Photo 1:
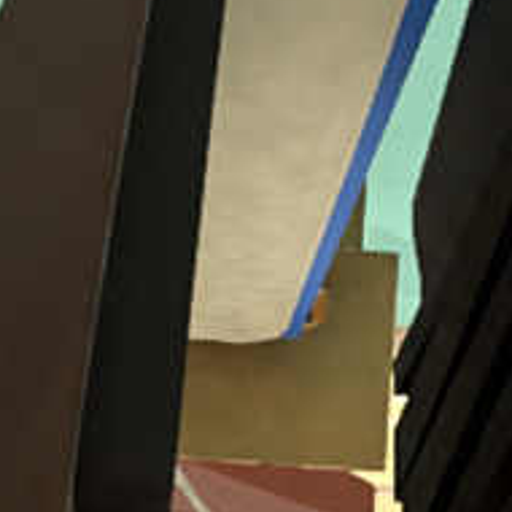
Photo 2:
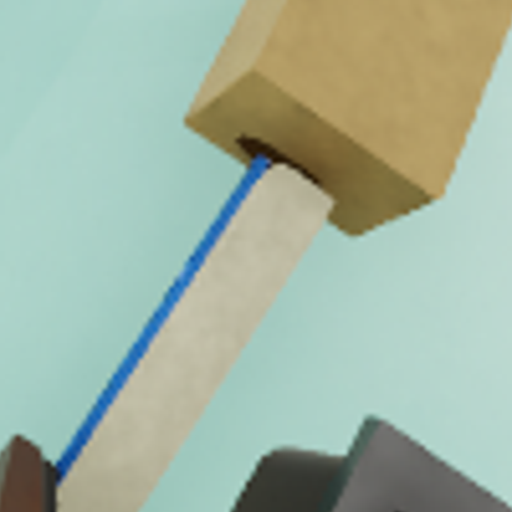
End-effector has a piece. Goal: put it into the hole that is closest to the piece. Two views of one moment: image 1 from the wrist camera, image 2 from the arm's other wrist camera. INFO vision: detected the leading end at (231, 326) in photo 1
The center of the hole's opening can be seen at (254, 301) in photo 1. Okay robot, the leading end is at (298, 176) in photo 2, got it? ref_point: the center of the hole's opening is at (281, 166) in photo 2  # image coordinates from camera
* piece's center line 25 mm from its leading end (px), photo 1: (255, 233)
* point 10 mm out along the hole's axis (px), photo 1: (257, 299)
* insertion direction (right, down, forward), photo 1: [-0.12, 0.28, 0.95]
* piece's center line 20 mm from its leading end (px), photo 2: (220, 296)
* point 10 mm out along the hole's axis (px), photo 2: (253, 224)
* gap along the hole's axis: 1 mm
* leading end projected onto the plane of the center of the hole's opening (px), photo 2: (302, 168)
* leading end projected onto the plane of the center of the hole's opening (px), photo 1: (231, 326)

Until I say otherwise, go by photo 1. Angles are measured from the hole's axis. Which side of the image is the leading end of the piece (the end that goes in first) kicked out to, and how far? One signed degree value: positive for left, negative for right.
3.6°

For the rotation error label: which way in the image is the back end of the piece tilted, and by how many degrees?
Right, 3.6°

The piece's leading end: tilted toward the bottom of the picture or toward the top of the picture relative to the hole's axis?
down

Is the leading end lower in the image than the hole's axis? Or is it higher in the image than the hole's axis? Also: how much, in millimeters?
3 mm lower
